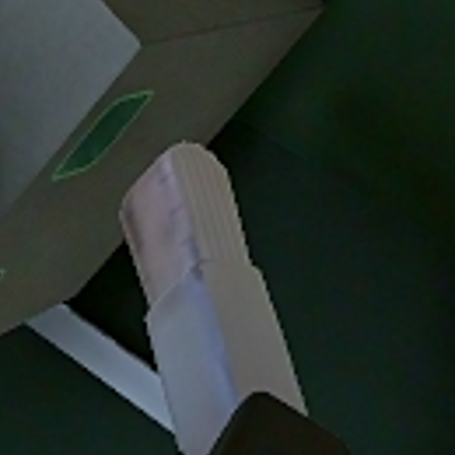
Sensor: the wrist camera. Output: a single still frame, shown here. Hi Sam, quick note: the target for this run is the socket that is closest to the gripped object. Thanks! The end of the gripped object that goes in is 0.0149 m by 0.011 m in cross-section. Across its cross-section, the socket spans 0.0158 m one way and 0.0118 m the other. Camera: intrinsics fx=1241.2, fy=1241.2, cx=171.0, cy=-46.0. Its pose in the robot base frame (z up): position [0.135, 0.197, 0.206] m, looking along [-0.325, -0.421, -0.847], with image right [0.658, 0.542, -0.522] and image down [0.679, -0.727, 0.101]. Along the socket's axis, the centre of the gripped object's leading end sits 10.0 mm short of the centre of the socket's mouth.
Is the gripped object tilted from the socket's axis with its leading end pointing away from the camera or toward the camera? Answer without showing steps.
Away

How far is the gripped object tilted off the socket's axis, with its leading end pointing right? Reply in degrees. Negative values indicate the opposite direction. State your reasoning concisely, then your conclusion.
Leading end at (166, 170)
30 mm back along its center line: (222, 361)
If it were straight, that would be at (309, 330)
The difference has a component of 84.7 px left
At about 7.6 px/mm, that's 84.7 / 7.6 = 11.1 mm
Its rear end leans asin(11.1 / 30) = 22° that way, so its leading end points right
=> 22

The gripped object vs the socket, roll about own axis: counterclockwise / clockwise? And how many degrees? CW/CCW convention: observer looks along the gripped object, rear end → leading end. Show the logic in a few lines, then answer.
Across its leading end, its midline runs from (141, 166) to (189, 173)
Matched to the socket, that would run from (144, 163) to (187, 176)
So it's rolled about 9° counterclockwise
=> Counterclockwise, 9°

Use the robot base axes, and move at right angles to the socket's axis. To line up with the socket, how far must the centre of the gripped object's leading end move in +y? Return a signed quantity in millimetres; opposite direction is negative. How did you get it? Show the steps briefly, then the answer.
Move right ≈ -3.4 mm, along [0.00, 0.83, -0.56]
Move away from the camera ≈ -0.7 mm, along [0.00, -0.56, -0.83]
y: -3.4 × 0.83 + -0.7 × -0.56 = -2.4 mm
=> -2.4

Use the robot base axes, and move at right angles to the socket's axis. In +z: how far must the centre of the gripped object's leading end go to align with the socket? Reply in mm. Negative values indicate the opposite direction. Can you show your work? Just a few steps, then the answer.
Move right ≈ -3.4 mm, along [0.00, 0.83, -0.56]
Move away from the camera ≈ -0.7 mm, along [0.00, -0.56, -0.83]
z: -3.4 × -0.56 + -0.7 × -0.83 = 2.5 mm
=> 2.5

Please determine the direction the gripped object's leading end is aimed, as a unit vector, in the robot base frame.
[-0.86, 0.11, -0.50]

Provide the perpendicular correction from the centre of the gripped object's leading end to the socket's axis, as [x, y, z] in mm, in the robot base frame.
[0.0, -2.4, 2.5]

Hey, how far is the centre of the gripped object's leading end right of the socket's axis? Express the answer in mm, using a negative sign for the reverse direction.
3.4

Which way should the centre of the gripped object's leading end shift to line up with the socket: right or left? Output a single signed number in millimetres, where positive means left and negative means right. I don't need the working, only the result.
3.4
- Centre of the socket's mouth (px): (103, 134)
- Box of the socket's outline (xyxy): [50, 92, 153, 179]
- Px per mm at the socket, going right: 6.9
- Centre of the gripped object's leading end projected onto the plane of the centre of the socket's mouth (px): (121, 120)
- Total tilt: 31°
